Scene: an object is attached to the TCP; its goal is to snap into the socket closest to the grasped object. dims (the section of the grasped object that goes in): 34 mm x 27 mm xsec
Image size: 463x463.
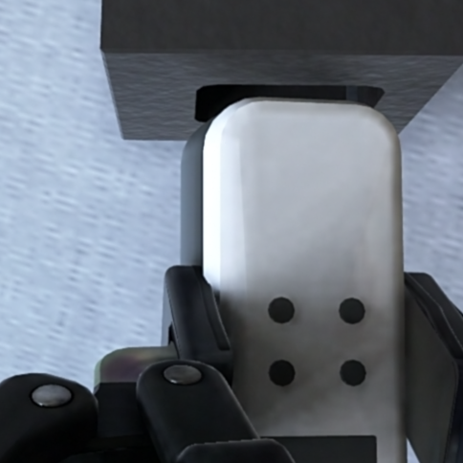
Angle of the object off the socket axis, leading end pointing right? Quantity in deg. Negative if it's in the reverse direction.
-0.8

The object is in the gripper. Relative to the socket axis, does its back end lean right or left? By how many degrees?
0.8° right

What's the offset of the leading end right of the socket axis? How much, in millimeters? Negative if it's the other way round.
0.3

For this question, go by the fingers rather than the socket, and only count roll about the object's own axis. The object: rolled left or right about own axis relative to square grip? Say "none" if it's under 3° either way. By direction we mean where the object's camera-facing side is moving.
Right

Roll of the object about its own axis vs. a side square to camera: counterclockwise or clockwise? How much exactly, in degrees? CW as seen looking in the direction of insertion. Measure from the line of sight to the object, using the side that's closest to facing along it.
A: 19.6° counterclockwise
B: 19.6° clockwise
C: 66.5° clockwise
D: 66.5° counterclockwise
B

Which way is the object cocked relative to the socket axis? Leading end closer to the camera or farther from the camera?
Closer

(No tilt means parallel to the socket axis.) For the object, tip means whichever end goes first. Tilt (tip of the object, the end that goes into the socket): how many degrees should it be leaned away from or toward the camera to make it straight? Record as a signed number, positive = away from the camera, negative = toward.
4.6°

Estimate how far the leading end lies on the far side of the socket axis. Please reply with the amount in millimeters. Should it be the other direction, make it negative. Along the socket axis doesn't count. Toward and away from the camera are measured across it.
-16.3

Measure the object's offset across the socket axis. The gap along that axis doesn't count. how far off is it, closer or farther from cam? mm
closer, 16.3 mm

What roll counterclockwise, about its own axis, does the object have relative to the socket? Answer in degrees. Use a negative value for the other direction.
-13.2
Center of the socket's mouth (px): [284, 105]
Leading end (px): [285, 110]
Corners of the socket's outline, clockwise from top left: [196, 83], [390, 85], [361, 125], [194, 123]
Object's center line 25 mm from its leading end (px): [286, 248]
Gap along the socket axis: 5.4 mm
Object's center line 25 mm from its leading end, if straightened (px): [285, 247]
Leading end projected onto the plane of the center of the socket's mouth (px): [285, 81]
